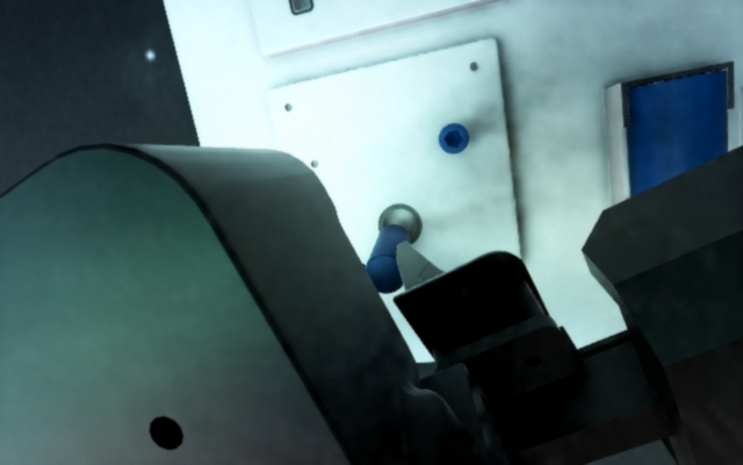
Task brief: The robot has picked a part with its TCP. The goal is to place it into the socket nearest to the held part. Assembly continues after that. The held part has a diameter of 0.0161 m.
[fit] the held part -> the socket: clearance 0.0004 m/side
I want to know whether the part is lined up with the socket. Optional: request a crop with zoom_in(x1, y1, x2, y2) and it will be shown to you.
zoom_in(310, 170, 430, 290)
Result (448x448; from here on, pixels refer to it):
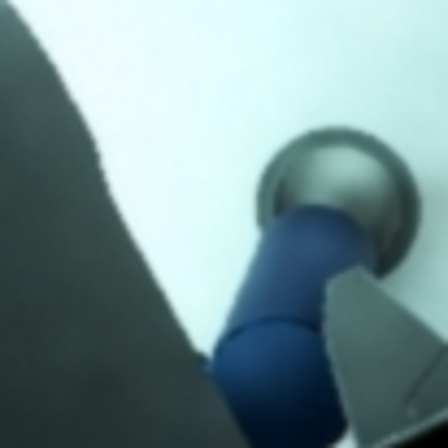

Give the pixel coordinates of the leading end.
[315, 262]

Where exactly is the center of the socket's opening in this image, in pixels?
[337, 209]

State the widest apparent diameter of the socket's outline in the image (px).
129 px

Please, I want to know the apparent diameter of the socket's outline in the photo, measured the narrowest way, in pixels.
124 px

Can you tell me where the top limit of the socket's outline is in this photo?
[338, 145]

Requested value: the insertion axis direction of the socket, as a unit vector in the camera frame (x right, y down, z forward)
[0.19, -0.23, 0.96]

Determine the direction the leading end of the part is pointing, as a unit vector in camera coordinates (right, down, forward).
[0.12, -0.26, 0.96]

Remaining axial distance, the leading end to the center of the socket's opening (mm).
Unclear from nearly end-on: roughly 0 to 19 mm. A look from the side would settle it.

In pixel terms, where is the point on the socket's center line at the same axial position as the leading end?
[334, 214]

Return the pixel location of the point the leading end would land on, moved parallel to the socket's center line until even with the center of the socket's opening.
[318, 256]

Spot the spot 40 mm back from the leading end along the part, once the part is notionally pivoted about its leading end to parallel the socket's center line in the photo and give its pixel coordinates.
[264, 351]

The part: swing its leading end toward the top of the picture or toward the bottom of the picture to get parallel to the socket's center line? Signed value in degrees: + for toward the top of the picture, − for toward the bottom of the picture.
-2

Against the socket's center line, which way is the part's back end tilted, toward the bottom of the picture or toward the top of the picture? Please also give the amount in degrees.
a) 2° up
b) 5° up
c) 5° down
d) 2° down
d

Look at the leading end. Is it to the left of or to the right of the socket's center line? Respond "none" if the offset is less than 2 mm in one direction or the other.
left

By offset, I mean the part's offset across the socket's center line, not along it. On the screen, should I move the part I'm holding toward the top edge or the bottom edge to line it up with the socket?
top

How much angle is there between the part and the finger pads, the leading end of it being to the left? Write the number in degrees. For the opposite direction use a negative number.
0

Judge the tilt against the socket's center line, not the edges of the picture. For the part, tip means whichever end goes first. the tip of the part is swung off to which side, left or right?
left
